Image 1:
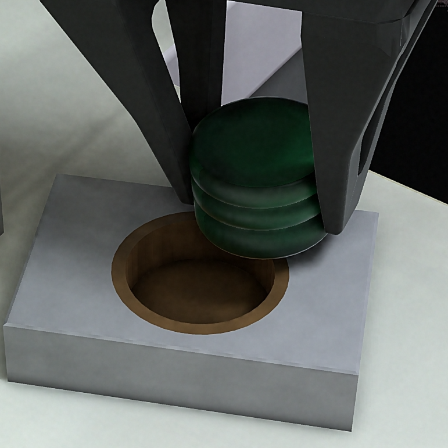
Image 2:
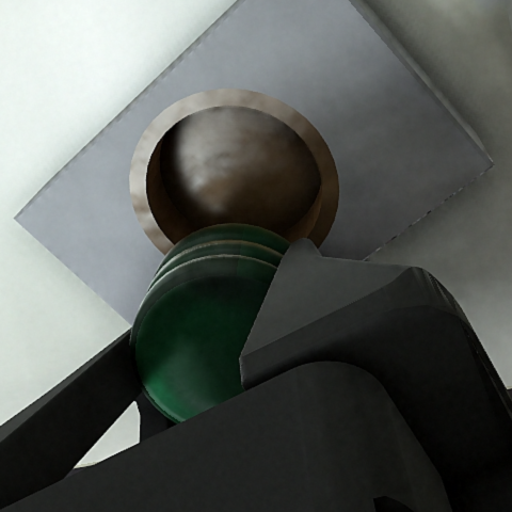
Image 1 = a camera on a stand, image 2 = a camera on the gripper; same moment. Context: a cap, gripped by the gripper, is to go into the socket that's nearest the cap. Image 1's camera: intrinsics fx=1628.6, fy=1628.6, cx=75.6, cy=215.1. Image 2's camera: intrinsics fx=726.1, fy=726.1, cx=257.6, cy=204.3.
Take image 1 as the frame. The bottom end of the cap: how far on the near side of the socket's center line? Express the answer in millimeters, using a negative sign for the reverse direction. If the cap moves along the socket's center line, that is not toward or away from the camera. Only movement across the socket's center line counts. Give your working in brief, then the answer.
Image 1: leading end at (266, 211), socket at (199, 270)
Image 2: leading end at (236, 300), socket at (233, 191)
Let g be the gap along the axis, d the offset away from image 1's camera, and s the offset to the right in image 1
s ≈ 15.3 mm
In image 1 it looks 14.9 mm out along the axis: 0.72 g + 0.69 d - 0.02 s = 14.9
In image 2 it looks 7.2 mm across the axis (right is positive): 0.92 d - 0.4 s = 7.2
Solving: g = 7.2 mm, d = 14.5 mm
Answer: -14.5
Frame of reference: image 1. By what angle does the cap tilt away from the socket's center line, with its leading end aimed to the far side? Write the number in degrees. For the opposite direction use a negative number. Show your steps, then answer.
Leading end at (266, 211)
20 mm back along its center line: (262, 148)
If it were straight, that would be at (270, 147)
The difference has a component of 0.9 px to the near side
At about 2.72 px/mm, that's 0.9 / 2.72 = 0.3 mm
Its back end leans asin(0.3 / 20) = 1° that way, so its leading end points to the far side
Answer: 1
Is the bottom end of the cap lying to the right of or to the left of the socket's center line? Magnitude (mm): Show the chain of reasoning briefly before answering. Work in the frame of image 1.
Leading end at (266, 211), socket at (199, 270)
Gap along the axis ≈ 7.0 mm
Pushed straight in, it lands at (265, 232)
Its miss has a component of 63.3 px right
Scale that way ≈ 4.14 px/mm
Offset = 63.3 / 4.14 = 15.3 mm
Answer: right, 15.3 mm
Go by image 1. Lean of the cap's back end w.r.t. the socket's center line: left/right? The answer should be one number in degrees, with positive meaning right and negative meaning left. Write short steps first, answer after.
Leading end at (266, 211)
20 mm back along its center line: (262, 148)
If it were straight, that would be at (270, 147)
The difference has a component of 7.6 px left
At about 4.3 px/mm, that's 7.6 / 4.3 = 1.8 mm
Its back end leans asin(1.8 / 20) = 5° that way, so its leading end points right
Answer: -5
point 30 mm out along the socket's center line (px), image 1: (202, 175)
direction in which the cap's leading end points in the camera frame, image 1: [0.12, 0.73, 0.67]
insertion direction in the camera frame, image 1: [0.03, 0.74, 0.67]
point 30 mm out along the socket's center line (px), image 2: (210, 262)
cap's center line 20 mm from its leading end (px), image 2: (227, 351)
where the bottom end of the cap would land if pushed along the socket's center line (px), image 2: (239, 282)
